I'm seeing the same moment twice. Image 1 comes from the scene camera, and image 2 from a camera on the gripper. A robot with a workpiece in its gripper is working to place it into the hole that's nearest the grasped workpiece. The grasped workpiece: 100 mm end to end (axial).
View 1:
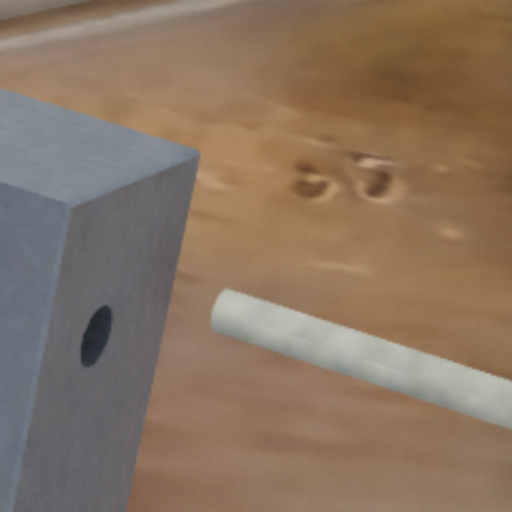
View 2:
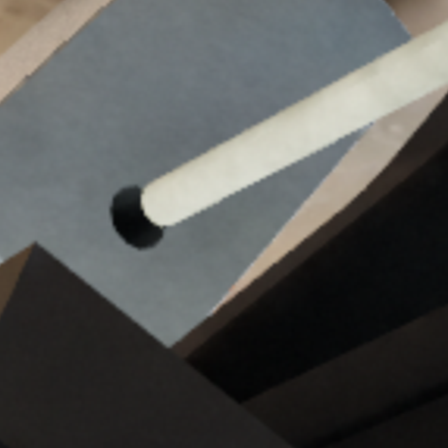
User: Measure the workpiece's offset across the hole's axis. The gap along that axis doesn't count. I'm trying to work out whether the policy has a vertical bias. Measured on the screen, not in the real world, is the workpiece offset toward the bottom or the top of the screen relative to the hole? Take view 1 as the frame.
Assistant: Top

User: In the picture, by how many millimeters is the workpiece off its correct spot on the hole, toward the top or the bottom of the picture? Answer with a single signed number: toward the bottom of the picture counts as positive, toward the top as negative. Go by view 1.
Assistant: -7.1 mm
